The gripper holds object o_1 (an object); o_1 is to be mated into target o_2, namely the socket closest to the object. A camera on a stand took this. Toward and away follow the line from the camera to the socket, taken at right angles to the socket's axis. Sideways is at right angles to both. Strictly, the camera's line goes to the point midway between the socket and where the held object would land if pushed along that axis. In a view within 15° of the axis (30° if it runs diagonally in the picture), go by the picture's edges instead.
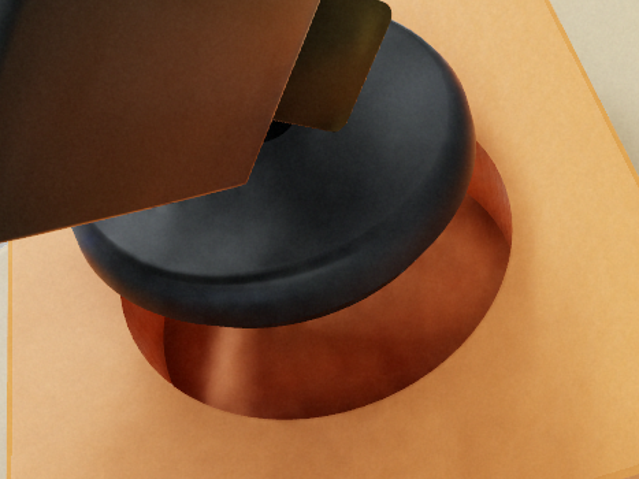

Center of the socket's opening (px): [314, 236]
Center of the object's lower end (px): [282, 182]
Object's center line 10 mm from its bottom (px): [270, 146]
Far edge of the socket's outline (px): [261, 106]
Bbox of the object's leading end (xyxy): [109, 65, 455, 327]
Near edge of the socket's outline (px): [381, 400]
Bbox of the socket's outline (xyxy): [119, 91, 512, 419]
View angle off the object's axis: 44.6 degrees
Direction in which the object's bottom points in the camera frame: [0.09, 0.61, 0.78]
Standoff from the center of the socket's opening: 7 mm
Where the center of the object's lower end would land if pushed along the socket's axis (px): [291, 203]
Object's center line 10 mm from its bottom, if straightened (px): [268, 148]

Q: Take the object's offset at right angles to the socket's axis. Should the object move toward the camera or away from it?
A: toward

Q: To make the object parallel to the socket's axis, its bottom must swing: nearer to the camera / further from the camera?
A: Further

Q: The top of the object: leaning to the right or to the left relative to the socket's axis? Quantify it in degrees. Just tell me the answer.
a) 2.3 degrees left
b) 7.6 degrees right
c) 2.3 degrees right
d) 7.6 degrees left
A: c

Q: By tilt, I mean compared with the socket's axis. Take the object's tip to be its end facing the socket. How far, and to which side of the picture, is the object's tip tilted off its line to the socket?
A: 2.3° to the left
